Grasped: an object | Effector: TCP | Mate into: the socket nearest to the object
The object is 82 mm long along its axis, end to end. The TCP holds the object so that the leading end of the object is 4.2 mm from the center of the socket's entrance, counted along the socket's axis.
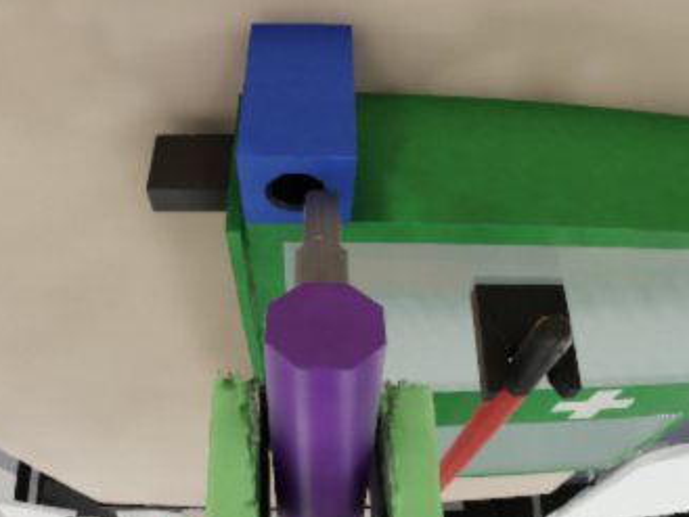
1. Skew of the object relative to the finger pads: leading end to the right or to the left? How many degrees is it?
2 deg right
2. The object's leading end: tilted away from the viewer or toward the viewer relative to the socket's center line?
away
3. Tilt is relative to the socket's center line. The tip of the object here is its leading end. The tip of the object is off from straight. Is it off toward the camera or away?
away
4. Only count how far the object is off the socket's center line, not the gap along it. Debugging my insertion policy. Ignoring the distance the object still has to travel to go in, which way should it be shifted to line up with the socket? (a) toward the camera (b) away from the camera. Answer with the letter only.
b
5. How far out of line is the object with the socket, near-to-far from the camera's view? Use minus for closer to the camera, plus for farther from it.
-2.9 mm
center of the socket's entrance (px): [296, 193]
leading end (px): [322, 200]
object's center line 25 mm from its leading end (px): [321, 268]
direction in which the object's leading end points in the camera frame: [-0.03, -0.67, 0.74]
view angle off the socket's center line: 54 deg
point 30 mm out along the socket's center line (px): [294, 301]
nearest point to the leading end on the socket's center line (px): [296, 206]
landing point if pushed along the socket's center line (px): [322, 186]
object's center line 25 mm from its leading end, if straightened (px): [322, 292]
